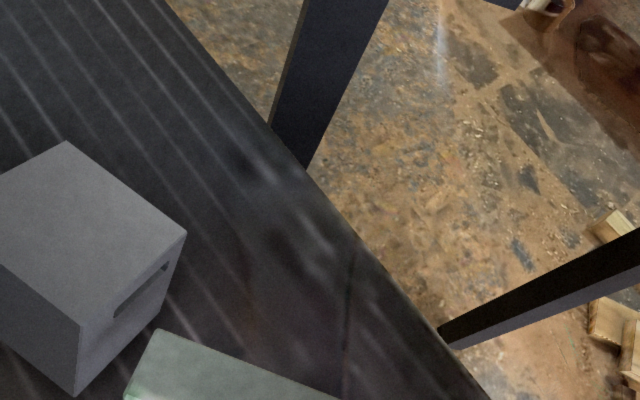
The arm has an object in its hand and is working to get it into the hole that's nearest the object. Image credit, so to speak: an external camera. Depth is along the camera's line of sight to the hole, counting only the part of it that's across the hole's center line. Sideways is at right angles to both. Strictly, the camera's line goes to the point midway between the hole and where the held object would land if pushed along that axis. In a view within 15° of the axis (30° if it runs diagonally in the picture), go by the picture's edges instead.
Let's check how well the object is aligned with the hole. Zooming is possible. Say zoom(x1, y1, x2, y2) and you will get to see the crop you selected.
zoom(0, 40, 360, 400)
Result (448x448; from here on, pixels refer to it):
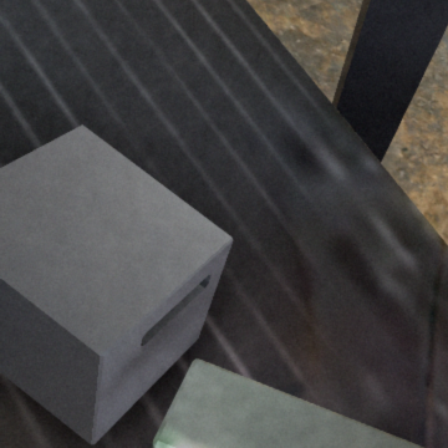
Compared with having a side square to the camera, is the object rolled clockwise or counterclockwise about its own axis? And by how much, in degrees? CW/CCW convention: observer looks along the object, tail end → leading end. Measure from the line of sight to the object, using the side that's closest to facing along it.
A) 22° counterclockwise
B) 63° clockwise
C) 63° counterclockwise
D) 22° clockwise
D
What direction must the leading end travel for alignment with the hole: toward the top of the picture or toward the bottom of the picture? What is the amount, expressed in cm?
1.5 cm up
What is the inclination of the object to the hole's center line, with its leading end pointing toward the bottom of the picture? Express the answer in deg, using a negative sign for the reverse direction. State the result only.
15
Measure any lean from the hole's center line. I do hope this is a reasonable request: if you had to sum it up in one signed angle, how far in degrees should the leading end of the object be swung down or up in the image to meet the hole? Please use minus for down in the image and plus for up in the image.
+15°
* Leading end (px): (171, 400)
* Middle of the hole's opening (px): (177, 308)
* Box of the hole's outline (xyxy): [141, 274, 210, 346]
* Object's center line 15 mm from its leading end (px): (237, 425)
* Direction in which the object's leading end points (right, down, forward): [-0.93, -0.38, -0.04]
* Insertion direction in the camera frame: [-0.81, -0.59, 0.06]
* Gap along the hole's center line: 1.3 cm
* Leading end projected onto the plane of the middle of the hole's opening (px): (125, 364)
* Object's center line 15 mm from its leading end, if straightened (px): (227, 443)
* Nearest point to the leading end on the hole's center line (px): (221, 342)
